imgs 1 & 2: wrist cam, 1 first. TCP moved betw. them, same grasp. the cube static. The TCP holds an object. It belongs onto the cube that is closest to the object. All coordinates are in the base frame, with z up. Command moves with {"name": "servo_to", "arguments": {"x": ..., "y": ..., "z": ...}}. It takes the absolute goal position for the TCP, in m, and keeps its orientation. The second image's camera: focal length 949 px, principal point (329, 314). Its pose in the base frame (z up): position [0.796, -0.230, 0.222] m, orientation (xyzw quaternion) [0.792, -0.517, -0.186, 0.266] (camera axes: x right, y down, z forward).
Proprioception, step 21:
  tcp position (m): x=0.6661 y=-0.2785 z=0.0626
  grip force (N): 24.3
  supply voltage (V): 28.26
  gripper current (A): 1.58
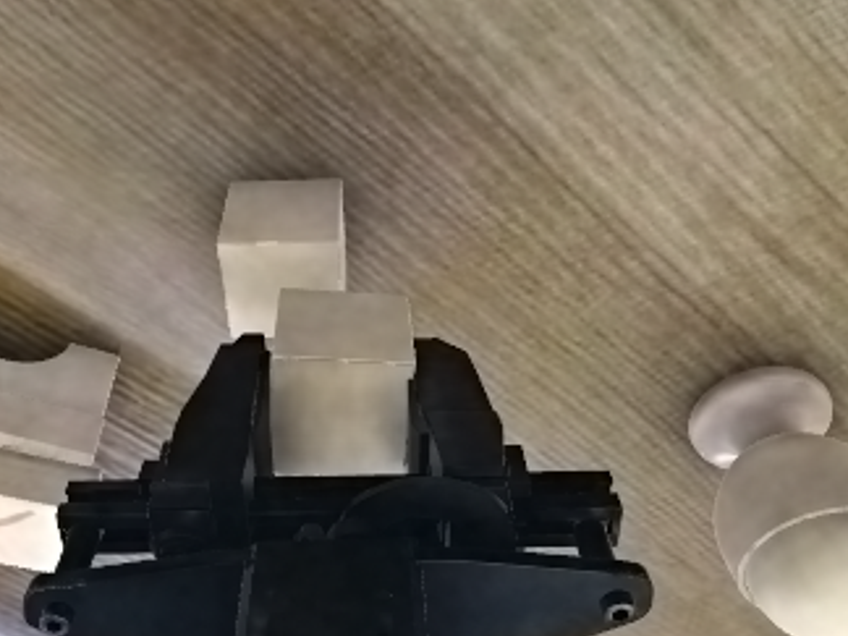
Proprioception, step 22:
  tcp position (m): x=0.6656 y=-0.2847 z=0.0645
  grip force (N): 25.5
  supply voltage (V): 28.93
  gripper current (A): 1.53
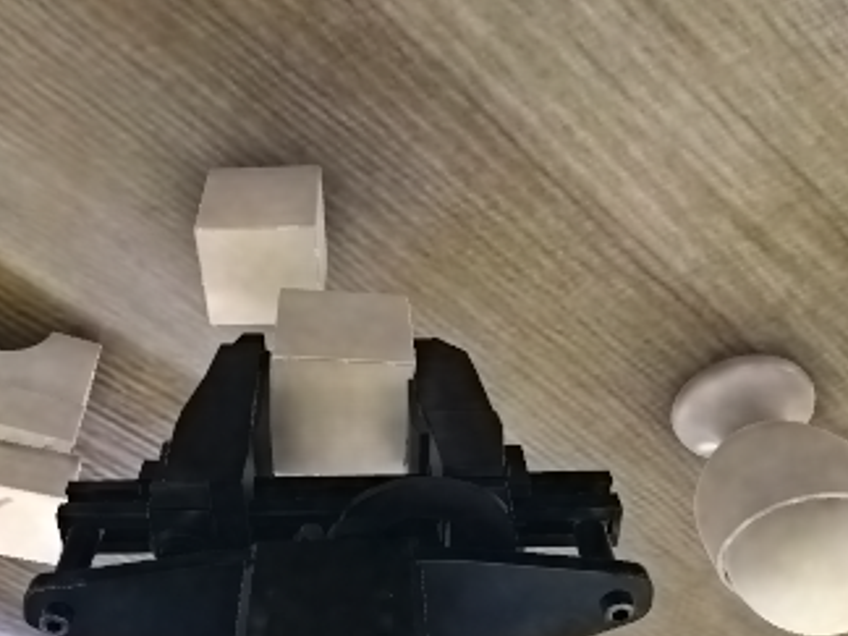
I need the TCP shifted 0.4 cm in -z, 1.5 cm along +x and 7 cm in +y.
{"name": "servo_to", "arguments": {"x": 0.6806, "y": -0.2147, "z": 0.0605}}
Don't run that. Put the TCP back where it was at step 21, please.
{"name": "servo_to", "arguments": {"x": 0.6661, "y": -0.2785, "z": 0.0626}}
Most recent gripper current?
1.53 A
